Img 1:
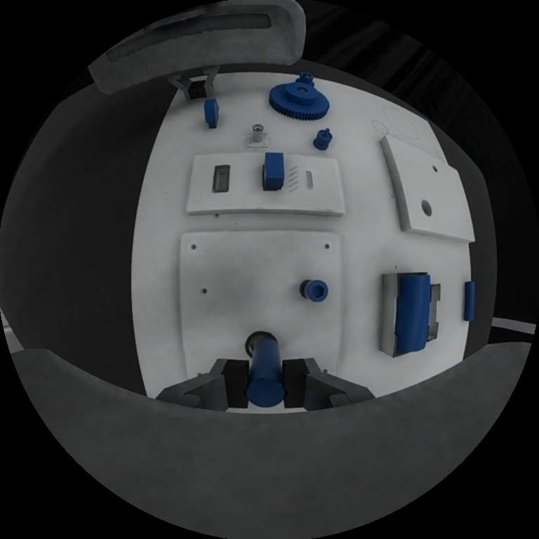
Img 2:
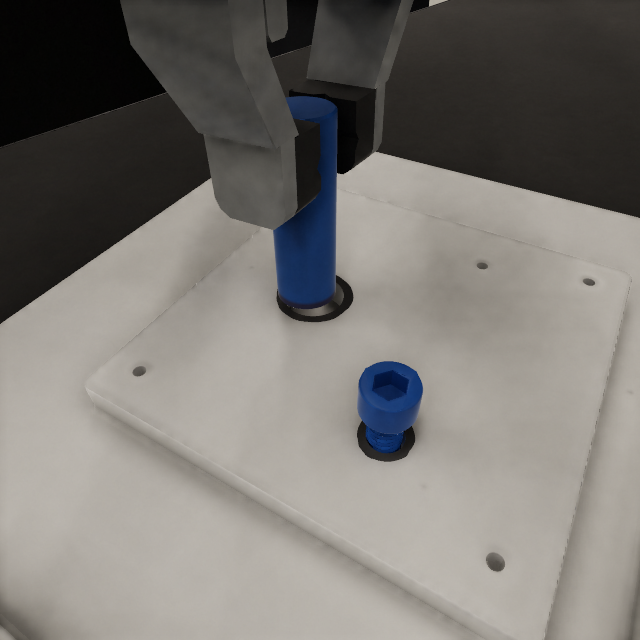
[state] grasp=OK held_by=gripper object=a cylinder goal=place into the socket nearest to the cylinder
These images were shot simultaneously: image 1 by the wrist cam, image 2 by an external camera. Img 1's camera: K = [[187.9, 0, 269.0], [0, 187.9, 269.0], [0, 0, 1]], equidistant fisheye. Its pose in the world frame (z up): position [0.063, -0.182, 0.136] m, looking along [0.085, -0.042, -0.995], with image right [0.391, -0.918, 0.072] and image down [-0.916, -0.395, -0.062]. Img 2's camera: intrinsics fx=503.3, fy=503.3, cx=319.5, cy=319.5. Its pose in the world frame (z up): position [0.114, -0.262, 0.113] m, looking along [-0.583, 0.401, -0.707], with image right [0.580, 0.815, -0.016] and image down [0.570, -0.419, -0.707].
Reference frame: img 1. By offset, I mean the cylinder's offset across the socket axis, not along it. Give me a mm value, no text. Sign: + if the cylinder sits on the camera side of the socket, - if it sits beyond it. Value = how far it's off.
-0.6
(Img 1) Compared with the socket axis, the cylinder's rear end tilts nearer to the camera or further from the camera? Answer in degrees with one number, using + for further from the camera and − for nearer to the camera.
+1
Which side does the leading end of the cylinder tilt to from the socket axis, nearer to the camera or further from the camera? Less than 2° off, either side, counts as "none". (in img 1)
none
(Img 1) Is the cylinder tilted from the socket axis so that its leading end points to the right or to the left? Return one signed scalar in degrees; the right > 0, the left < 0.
+4
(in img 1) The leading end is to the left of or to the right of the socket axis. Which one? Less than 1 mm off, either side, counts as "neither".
right
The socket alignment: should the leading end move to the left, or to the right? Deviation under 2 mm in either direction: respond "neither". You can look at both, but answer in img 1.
left
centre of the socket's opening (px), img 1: (261, 346)
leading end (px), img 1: (266, 348)
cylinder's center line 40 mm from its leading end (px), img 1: (265, 380)
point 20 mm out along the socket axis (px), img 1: (263, 358)
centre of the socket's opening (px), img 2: (313, 295)
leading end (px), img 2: (306, 292)
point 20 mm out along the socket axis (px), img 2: (312, 238)
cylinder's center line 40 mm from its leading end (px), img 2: (303, 152)
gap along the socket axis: 3.5 mm
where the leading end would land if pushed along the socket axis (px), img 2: (307, 301)
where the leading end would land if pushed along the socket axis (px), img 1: (266, 347)
